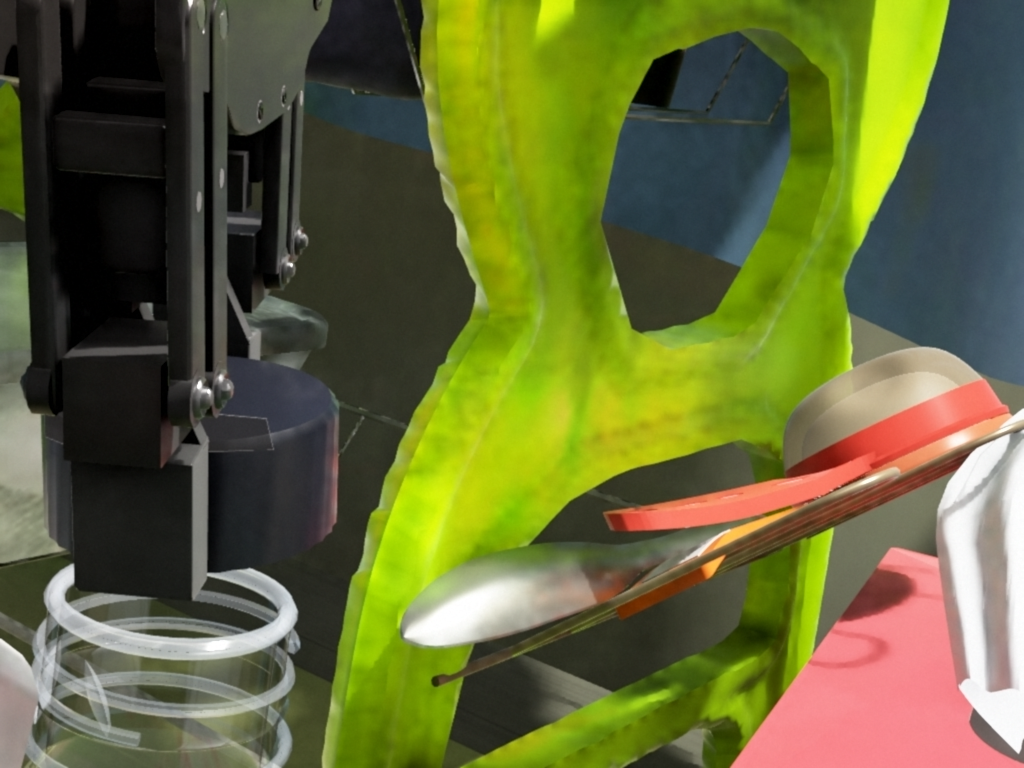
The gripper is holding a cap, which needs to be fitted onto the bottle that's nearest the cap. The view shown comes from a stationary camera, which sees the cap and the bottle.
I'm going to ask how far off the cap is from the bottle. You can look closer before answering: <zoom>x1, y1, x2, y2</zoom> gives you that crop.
<zoom>0, 250, 500, 750</zoom>
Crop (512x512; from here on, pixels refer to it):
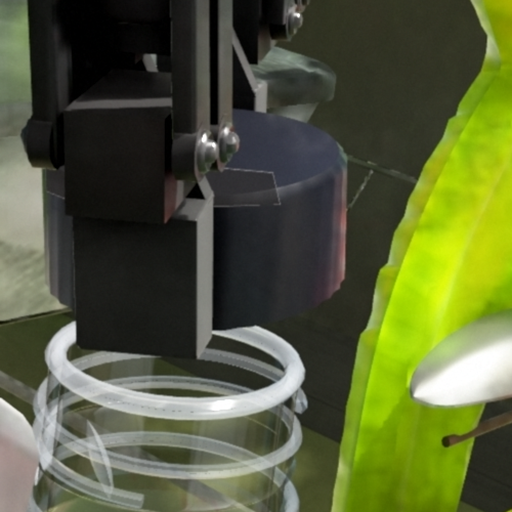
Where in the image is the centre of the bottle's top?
(178, 351)
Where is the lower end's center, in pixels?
(197, 271)
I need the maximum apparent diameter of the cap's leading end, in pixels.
299
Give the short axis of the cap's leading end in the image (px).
112
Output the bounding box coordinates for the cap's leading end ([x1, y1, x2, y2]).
[45, 219, 344, 332]
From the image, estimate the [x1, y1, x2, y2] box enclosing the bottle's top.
[46, 307, 304, 401]
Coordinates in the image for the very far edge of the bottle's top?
(183, 308)
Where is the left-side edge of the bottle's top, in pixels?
(46, 339)
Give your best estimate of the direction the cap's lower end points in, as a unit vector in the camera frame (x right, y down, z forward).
[-0.06, 0.95, 0.30]
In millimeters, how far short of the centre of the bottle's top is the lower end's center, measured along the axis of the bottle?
8 mm
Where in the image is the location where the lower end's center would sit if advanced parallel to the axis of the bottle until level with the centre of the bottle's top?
(191, 322)
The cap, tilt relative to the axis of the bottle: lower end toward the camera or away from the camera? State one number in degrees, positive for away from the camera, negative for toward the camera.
4.2
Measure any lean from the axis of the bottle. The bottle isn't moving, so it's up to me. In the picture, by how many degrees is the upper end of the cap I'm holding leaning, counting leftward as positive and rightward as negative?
6.4°
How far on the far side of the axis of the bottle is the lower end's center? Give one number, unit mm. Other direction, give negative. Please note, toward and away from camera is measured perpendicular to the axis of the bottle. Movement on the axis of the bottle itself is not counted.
11
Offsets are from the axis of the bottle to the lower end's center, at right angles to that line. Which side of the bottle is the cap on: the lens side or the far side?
the far side
